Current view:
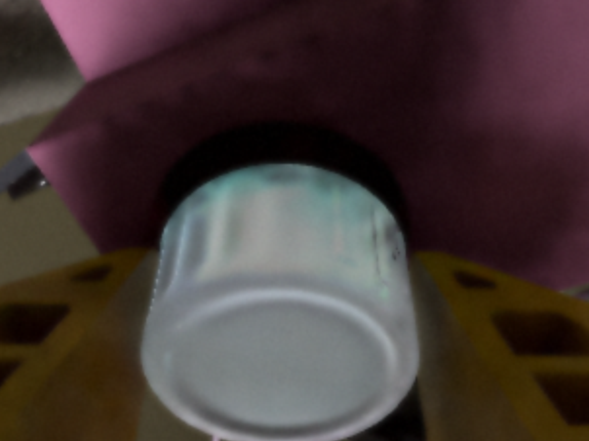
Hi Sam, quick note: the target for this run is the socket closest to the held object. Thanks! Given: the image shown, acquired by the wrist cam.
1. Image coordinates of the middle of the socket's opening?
(280, 237)
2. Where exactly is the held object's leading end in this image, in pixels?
(282, 261)
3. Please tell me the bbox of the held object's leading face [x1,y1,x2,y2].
[161, 161, 404, 342]
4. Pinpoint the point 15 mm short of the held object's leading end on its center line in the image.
(281, 329)
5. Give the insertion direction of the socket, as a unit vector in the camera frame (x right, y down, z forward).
[0.01, -0.42, 0.91]
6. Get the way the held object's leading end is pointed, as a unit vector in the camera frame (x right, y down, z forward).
[0.01, -0.48, 0.88]
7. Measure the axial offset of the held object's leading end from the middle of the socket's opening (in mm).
3.0
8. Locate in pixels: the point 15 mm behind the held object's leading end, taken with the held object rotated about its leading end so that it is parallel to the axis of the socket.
(281, 324)
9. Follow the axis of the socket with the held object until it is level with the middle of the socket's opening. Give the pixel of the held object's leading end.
(283, 251)
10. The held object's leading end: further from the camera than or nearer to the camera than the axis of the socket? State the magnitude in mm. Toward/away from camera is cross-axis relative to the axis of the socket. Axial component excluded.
3.3 mm further
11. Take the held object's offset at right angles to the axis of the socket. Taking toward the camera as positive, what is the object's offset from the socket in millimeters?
-3.3 mm
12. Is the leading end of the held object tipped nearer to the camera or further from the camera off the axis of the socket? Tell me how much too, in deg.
4.0° nearer
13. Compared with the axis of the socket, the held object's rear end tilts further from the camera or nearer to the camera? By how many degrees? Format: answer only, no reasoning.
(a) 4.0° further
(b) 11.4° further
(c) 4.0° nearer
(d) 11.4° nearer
a
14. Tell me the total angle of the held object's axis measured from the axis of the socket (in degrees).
4.0
